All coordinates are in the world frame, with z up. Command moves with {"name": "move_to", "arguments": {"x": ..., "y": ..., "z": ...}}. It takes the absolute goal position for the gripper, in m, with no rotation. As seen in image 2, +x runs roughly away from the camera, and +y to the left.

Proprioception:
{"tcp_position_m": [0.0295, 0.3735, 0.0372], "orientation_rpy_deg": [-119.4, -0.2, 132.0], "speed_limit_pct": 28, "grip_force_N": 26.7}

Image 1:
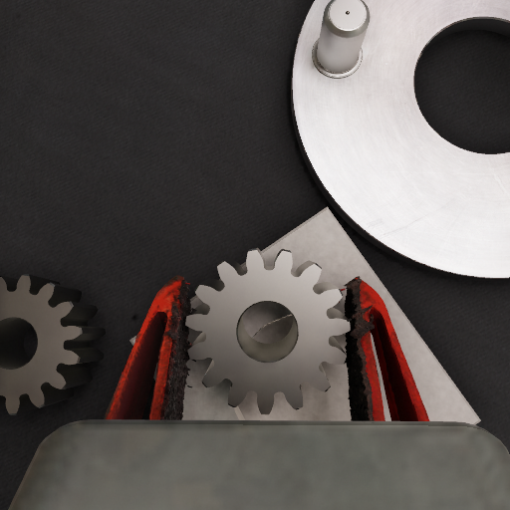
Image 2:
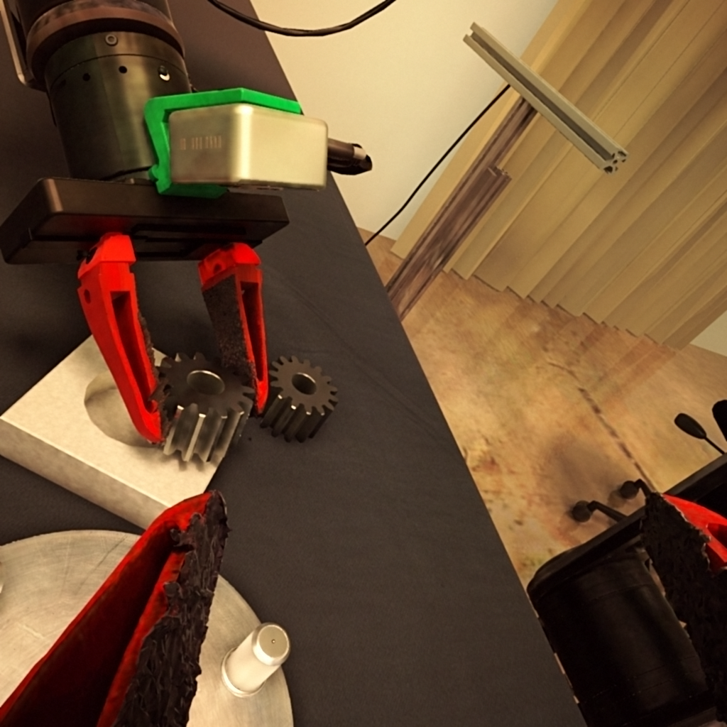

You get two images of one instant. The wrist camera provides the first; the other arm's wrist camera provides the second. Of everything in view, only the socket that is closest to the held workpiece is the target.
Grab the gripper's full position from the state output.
[0.0295, 0.3735, 0.0372]
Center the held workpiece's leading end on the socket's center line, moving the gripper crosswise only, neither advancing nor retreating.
{"name": "move_to", "arguments": {"x": 0.0369, "y": 0.3961, "z": 0.0372}}
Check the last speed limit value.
28%
